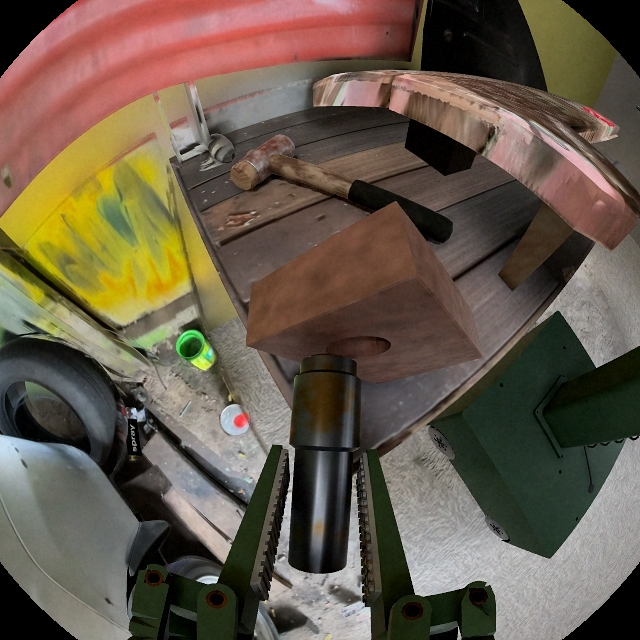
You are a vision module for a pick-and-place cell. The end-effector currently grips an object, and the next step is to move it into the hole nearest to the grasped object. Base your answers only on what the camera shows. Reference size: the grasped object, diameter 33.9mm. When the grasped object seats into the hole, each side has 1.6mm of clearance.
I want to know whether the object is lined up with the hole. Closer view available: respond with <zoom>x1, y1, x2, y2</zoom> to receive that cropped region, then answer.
<zoom>120, 260, 500, 640</zoom>
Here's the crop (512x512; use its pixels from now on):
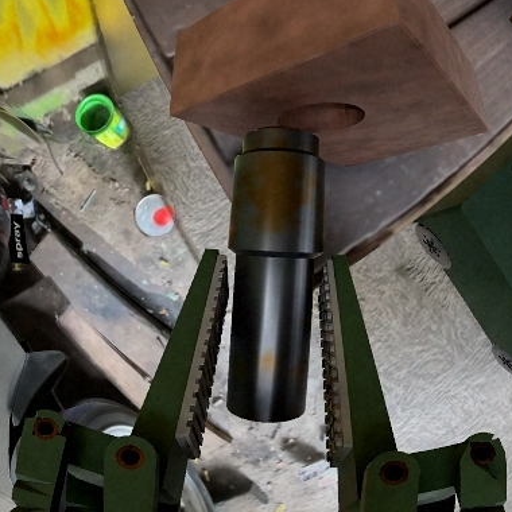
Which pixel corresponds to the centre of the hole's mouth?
(321,119)
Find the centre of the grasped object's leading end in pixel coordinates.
(281,135)
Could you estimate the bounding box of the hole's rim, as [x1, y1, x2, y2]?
[277, 102, 365, 132]
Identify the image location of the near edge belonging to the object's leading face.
(278,123)
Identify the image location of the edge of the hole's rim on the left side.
(277,122)
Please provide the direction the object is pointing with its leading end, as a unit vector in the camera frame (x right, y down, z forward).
[0.06, -0.90, 0.44]
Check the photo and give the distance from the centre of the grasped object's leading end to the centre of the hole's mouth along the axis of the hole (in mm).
9.2
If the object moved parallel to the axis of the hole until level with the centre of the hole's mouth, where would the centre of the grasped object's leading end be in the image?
(280,112)
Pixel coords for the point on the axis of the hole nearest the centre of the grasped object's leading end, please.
(323,140)
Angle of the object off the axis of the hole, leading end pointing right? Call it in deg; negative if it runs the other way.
+5
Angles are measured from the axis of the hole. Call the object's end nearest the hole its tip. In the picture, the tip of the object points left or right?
right
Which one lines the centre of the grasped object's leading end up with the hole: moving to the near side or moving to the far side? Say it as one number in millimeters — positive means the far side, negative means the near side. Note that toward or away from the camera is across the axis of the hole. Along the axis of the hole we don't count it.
+10.8
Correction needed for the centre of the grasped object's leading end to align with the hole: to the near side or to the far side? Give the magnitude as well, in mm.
10.8 mm to the far side
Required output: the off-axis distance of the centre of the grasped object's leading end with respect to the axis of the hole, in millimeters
19.6
